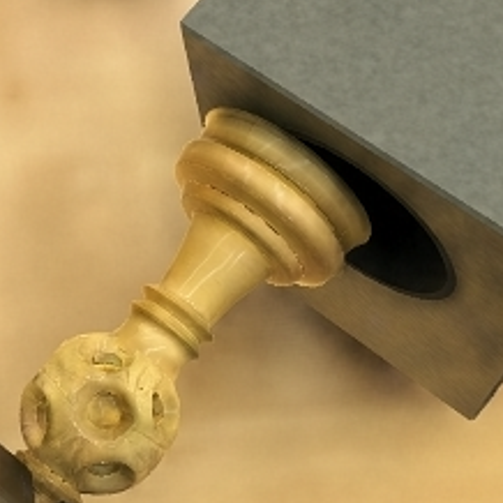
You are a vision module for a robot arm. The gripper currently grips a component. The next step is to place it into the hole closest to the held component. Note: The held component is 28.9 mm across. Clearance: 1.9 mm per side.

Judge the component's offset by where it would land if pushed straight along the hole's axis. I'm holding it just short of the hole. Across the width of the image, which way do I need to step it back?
To the right.

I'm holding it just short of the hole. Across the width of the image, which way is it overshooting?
To the left.

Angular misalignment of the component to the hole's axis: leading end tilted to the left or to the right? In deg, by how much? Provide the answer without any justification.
left, 1°

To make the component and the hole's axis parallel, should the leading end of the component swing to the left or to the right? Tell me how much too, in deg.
right, 1°

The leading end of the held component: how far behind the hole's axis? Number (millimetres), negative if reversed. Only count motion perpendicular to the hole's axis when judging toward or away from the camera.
1.3

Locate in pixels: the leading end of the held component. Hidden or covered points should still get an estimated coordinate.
(285, 178)

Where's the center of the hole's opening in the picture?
(347, 216)

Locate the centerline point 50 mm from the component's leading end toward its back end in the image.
(63, 453)

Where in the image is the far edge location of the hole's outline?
(321, 241)

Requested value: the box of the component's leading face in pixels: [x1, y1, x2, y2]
[205, 106, 370, 245]

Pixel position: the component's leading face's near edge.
(307, 146)

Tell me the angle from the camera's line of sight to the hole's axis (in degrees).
71°

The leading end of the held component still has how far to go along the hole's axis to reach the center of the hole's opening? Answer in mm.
0.9 mm

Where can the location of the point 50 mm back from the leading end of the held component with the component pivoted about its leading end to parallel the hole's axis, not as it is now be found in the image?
(56, 447)

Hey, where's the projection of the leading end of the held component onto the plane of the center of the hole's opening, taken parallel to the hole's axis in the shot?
(290, 173)
